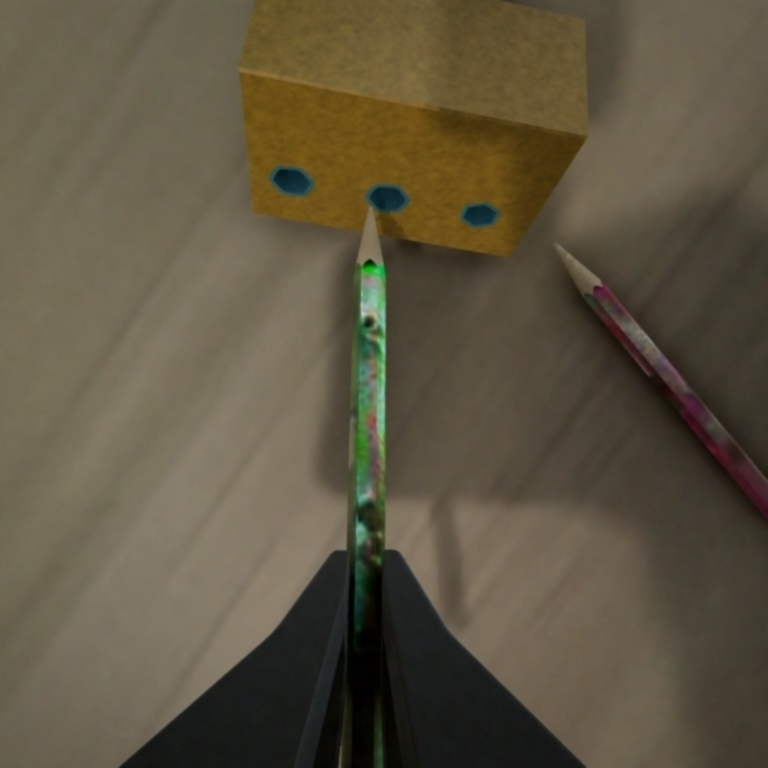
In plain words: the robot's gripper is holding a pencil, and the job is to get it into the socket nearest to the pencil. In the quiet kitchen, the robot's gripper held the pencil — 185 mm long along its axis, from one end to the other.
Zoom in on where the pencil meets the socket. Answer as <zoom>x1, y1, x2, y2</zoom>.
<zoom>270, 110, 450, 290</zoom>
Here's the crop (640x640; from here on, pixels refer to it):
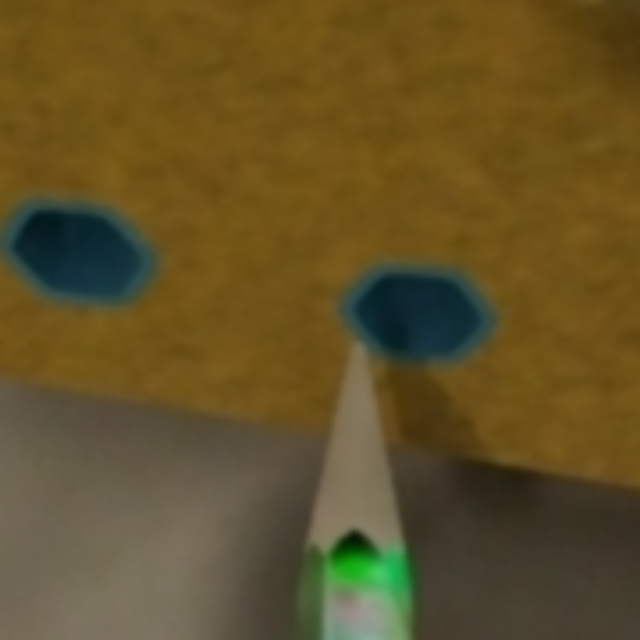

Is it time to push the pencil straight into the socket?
Not yet. Tilt the pencil's rear end 5° left and 3° to the far side, pivoting on its leading end. Move the pencil 4.0 mm right and 4.0 mm to the far side. Then slide it straight in.
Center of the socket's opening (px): [417, 315]
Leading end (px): [358, 346]
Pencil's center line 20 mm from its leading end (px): [354, 584]
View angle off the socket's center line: 52°

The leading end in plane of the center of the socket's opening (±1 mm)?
No
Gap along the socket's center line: 6.4 mm
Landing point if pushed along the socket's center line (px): [367, 273]
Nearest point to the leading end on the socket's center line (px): [409, 387]
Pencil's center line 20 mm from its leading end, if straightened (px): [326, 589]
